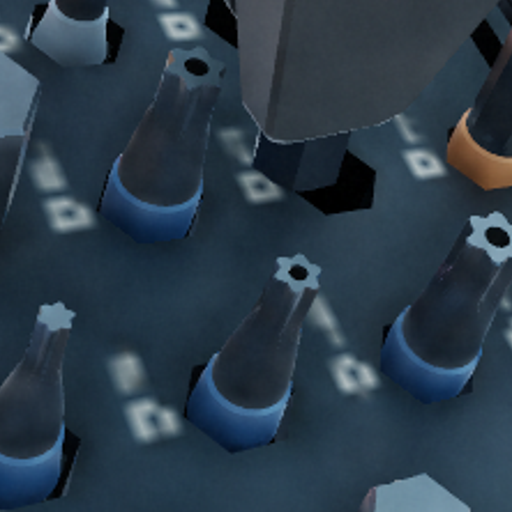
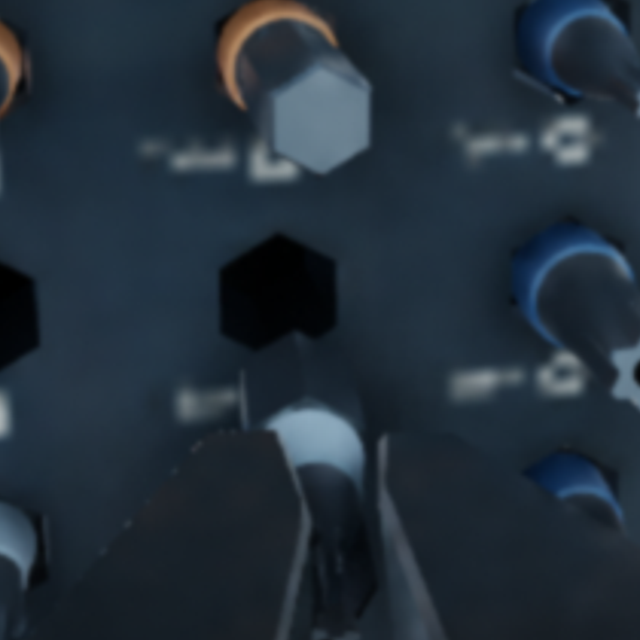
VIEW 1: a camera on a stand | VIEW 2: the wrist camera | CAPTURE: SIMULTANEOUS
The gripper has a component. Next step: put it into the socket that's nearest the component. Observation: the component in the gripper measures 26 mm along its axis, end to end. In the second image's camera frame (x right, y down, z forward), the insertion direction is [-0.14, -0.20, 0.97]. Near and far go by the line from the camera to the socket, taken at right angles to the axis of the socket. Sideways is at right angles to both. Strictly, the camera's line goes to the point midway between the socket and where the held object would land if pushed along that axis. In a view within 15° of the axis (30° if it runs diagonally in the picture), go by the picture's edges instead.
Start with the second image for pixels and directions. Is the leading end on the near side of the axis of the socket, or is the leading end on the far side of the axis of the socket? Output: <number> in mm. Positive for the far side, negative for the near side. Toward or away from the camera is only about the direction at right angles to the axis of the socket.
4.2
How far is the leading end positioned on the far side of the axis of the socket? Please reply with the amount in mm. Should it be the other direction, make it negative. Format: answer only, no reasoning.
4.2
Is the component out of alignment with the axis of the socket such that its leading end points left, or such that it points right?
right
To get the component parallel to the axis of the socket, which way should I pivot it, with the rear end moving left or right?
right
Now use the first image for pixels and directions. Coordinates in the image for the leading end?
(294,165)
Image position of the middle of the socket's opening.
(332,178)
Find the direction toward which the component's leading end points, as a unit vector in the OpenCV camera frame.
[-0.31, 0.74, 0.59]
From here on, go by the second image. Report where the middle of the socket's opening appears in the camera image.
(279,297)
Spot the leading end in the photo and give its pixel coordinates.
(294,383)
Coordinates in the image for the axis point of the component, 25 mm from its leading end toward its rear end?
(334,614)
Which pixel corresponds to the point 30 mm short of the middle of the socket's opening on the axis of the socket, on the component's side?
(387,528)
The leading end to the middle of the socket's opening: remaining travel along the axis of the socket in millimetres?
2.8 mm
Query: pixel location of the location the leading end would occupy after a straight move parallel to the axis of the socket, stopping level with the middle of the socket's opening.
(286,365)
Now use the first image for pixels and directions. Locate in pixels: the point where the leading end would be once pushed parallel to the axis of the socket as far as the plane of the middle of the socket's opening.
(284,189)
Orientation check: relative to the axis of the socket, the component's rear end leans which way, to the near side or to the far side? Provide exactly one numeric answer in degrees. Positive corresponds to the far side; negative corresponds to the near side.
3
